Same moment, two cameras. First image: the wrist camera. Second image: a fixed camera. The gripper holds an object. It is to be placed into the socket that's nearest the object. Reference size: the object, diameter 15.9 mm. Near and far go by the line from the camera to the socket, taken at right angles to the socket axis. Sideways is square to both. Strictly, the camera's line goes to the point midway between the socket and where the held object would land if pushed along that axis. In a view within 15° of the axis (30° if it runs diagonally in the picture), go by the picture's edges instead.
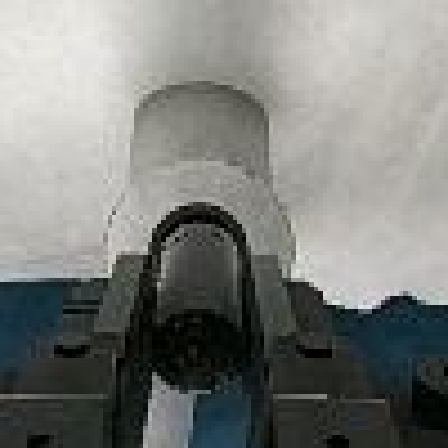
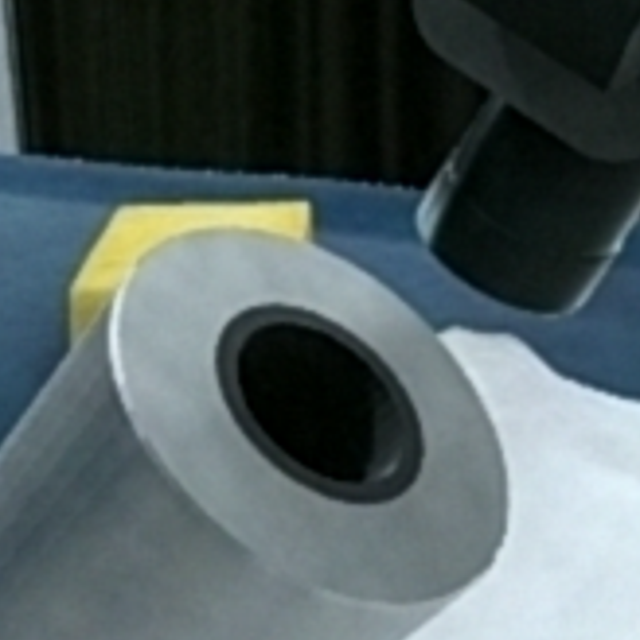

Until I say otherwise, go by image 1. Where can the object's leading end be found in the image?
x=200, y=258

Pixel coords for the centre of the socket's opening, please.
x=198, y=252

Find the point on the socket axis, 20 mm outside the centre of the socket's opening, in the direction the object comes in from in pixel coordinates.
x=199, y=266

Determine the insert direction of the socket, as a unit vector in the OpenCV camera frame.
[-0.01, -0.02, 1.00]

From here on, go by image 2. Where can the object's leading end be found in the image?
x=499, y=254

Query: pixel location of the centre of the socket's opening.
x=321, y=400

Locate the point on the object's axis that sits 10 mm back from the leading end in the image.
x=559, y=161

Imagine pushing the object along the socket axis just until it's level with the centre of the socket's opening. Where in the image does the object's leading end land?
x=337, y=419

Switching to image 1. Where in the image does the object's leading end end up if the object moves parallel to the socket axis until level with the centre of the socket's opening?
x=199, y=242

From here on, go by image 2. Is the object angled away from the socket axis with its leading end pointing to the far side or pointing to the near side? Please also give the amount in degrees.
3 degrees to the near side

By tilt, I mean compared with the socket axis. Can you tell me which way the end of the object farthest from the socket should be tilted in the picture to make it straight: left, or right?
Right

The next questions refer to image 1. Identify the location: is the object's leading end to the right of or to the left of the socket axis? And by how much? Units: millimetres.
0.2 mm right
